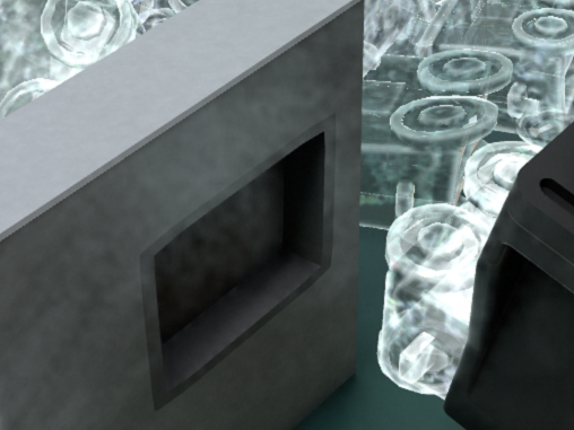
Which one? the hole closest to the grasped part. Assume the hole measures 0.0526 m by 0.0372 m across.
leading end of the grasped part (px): (428, 242)
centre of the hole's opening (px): (246, 259)
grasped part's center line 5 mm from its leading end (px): (448, 253)
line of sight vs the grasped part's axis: 68 degrees
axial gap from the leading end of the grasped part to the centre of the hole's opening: 24 mm
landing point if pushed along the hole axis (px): (335, 200)

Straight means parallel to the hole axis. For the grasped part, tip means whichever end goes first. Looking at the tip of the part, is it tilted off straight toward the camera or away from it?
Toward

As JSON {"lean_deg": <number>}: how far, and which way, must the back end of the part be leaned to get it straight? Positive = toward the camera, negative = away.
{"lean_deg": 3}

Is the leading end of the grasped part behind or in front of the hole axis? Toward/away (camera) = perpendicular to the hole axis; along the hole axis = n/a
behind

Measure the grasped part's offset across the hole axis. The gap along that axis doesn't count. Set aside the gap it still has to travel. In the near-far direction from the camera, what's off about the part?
It's too far from the camera.

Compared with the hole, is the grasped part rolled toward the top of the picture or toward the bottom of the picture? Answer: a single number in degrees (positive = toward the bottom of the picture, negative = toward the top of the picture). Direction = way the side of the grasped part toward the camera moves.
2

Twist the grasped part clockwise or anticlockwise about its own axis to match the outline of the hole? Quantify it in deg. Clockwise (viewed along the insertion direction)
clockwise, 2 degrees
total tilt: 4 degrees
